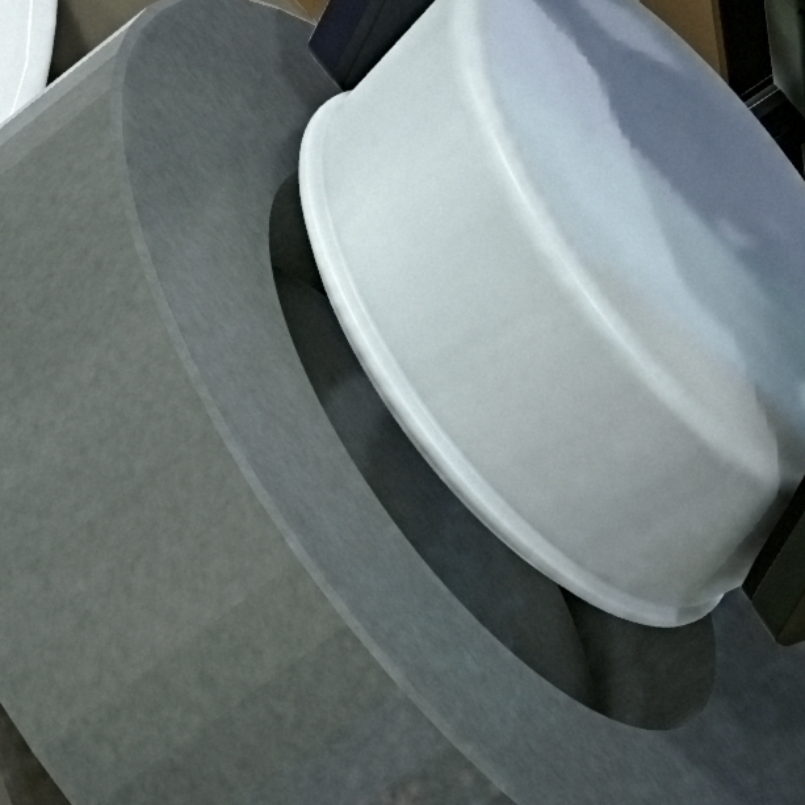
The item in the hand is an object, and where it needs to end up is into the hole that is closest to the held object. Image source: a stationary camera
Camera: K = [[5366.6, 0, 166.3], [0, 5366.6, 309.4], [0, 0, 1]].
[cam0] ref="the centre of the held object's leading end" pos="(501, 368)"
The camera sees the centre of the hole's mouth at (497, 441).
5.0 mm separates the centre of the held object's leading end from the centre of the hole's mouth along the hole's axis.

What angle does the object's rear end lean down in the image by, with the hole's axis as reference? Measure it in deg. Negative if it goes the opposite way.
0
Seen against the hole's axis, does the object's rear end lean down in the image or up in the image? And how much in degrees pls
0 deg
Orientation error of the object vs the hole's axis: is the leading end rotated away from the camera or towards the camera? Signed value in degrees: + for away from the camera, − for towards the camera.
2
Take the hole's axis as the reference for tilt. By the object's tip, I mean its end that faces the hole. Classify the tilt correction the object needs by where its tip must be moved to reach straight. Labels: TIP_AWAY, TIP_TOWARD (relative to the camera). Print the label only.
TIP_TOWARD
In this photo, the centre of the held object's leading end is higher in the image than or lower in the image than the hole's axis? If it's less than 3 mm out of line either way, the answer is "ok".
higher
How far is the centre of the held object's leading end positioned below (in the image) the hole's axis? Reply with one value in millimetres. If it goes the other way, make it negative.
-6.2
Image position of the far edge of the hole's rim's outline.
(590, 371)
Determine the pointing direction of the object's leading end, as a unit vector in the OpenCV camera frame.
[-0.72, 0.55, 0.43]
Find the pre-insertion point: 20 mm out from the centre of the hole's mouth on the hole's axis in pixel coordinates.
(638, 339)
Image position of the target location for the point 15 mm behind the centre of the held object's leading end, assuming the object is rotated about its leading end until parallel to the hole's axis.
(606, 290)
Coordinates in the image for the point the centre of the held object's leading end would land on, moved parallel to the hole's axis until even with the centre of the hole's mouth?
(466, 393)
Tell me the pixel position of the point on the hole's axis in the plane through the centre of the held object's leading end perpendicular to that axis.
(532, 416)
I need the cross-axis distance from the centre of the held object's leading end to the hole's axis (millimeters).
6.3
